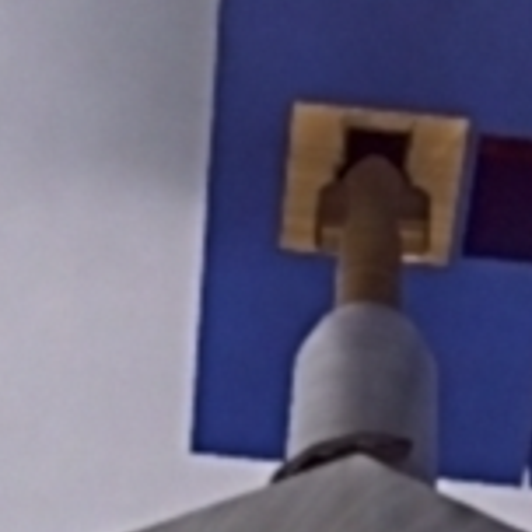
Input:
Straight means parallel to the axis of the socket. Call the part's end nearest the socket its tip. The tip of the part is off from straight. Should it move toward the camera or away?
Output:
away
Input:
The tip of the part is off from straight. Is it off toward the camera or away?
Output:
toward
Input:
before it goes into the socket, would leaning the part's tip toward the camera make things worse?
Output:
yes
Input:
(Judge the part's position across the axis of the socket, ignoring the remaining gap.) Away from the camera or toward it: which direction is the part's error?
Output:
Toward the camera.
